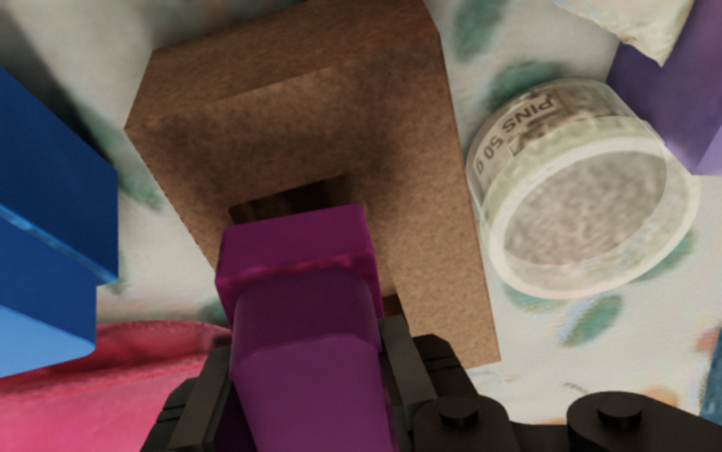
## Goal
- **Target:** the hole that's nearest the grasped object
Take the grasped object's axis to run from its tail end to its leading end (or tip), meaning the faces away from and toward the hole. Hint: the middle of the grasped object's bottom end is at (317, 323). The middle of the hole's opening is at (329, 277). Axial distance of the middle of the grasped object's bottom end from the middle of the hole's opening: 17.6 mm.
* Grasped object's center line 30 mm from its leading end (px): (325, 419)
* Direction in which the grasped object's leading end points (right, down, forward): [-0.12, -0.51, 0.85]
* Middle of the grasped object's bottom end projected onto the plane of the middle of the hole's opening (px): (313, 272)
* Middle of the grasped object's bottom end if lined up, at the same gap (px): (334, 328)
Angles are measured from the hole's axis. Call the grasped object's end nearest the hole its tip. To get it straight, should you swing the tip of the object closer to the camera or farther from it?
closer
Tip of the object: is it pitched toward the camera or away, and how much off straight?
Away, 10°
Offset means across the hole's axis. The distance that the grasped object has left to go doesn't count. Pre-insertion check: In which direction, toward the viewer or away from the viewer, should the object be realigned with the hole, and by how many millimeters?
Away from the viewer, 2.3 mm
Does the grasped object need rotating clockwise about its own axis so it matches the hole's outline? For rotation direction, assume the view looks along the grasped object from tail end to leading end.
No
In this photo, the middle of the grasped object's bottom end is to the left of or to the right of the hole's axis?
Left
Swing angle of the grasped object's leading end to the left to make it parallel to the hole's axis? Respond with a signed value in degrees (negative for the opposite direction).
-1
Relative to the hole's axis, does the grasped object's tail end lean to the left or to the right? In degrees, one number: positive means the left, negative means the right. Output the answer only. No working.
-1
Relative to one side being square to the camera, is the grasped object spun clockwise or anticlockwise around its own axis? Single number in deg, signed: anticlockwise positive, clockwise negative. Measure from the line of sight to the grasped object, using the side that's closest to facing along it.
6
